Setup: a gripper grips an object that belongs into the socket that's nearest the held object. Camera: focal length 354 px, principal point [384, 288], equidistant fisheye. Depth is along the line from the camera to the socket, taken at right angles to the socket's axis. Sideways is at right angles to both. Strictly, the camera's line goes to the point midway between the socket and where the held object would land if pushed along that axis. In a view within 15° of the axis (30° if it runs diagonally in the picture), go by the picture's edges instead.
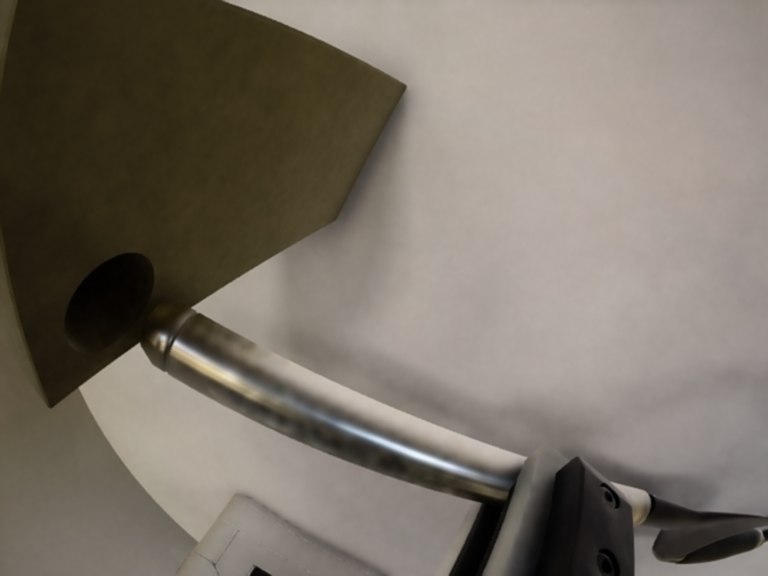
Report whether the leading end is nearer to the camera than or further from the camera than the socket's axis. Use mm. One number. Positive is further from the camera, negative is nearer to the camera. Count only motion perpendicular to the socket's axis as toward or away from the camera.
10.6

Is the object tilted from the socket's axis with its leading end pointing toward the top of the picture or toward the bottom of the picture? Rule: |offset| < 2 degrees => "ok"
down

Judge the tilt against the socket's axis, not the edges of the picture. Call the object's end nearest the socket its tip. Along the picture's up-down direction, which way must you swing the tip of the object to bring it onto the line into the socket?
Upward

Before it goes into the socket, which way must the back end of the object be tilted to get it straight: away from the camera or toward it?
The back end must be tilted 5° toward the camera.

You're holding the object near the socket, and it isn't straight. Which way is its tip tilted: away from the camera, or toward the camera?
toward

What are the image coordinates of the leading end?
[150, 321]

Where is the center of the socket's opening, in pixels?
[111, 304]

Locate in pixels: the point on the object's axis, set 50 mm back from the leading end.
[427, 469]

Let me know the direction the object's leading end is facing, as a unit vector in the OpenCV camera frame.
[-0.87, -0.48, -0.11]

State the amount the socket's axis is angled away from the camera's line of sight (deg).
55 degrees

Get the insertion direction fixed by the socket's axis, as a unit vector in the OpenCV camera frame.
[-0.84, -0.55, 0.03]

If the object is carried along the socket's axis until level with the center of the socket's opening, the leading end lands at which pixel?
[148, 320]

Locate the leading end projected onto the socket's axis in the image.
[113, 306]
